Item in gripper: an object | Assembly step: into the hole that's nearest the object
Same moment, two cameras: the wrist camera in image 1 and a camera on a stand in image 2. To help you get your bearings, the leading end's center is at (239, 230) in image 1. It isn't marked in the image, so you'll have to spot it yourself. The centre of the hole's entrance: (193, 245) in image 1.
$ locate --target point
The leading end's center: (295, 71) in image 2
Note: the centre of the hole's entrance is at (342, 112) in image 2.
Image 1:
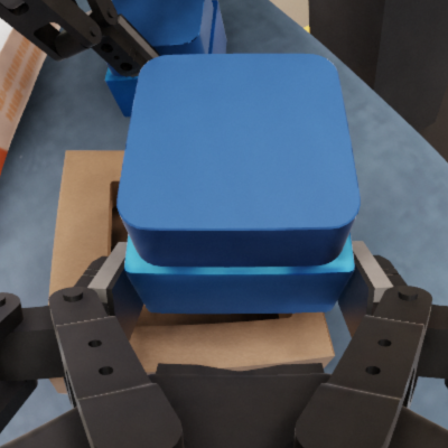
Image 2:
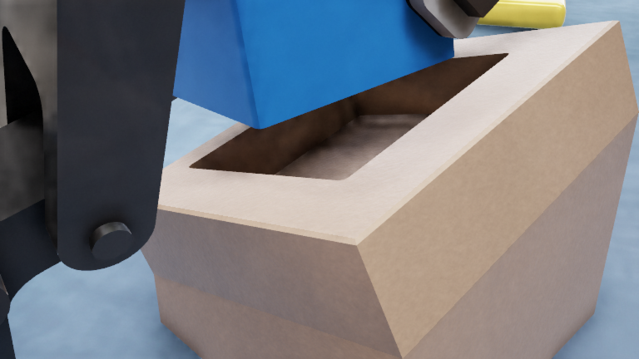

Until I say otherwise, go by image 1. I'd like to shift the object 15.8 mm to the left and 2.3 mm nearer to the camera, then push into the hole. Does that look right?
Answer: Not yet. Swing the object's tail end 7.7° to the right and 10.4° further from the camera, pivoting on its leading end. Twist it 7.6° anticlockwise, as seen from its tail end. Then make that move, and slide it straight in.
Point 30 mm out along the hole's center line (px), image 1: (200, 196)
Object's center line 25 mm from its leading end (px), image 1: (239, 195)
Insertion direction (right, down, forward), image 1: [-0.15, 0.71, 0.69]
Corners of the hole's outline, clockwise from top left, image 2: (186, 167), (341, 69), (511, 52), (344, 180)
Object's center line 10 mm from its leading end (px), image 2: (289, 36)
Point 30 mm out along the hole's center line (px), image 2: (302, 6)
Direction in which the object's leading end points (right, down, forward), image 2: [0.14, 0.90, 0.42]
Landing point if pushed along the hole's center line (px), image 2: (310, 110)
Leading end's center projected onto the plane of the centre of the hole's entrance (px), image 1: (235, 248)

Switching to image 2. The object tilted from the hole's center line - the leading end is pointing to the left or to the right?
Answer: Left

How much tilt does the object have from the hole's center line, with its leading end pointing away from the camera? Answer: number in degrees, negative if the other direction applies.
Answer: +3.4
